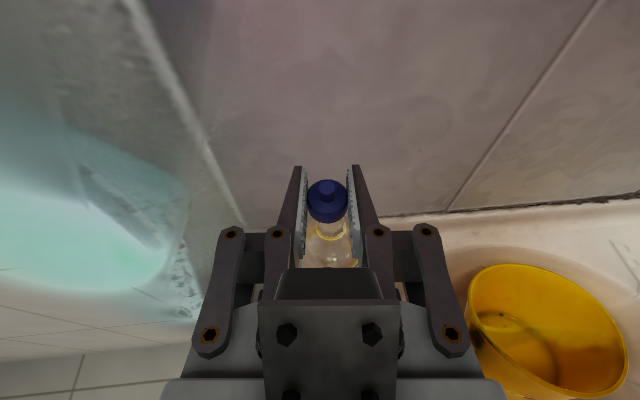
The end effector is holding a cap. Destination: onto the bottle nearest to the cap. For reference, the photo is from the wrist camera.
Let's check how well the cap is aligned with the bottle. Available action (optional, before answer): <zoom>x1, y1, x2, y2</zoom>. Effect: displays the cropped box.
<zoom>270, 170, 370, 270</zoom>
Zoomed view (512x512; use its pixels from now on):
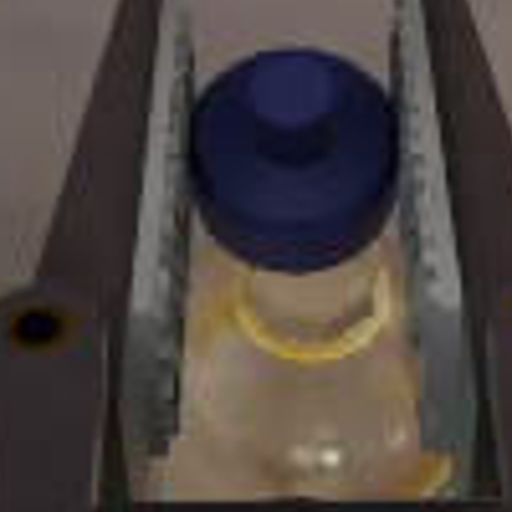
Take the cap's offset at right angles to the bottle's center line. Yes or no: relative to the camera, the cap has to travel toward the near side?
No
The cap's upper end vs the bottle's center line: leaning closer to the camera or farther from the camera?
Closer
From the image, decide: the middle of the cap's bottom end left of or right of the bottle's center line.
Left
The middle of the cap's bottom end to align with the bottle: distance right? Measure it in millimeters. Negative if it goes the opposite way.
+2.3
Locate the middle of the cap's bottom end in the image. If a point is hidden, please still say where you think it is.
(294, 178)
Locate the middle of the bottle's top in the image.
(311, 258)
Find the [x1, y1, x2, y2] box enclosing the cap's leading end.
[191, 87, 398, 274]
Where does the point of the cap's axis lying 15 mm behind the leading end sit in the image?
(292, 120)
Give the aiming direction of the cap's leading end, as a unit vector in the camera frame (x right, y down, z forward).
[0.04, 0.45, 0.89]
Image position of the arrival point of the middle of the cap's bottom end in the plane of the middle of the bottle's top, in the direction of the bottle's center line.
(294, 278)
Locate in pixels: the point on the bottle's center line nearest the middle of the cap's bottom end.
(313, 156)
